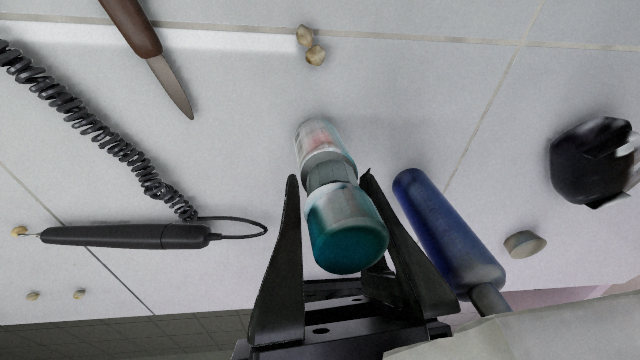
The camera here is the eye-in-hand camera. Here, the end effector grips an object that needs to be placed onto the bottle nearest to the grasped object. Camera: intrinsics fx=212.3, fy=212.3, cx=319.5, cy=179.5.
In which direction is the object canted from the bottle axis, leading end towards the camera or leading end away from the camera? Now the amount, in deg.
Towards, 2.6°
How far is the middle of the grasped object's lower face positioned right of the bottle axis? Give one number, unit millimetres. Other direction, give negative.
-0.3
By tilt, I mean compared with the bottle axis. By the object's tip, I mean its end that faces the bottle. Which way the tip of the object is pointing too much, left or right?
It points too much to the left.
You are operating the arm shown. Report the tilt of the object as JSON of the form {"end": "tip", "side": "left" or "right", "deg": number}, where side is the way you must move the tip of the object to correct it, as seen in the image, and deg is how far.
{"end": "tip", "side": "right", "deg": 2.7}
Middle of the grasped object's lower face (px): (337, 213)
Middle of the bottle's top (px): (335, 202)
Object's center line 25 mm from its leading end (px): (348, 256)
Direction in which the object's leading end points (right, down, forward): [-0.14, -0.63, 0.77]
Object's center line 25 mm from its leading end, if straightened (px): (345, 255)
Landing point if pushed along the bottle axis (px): (335, 203)
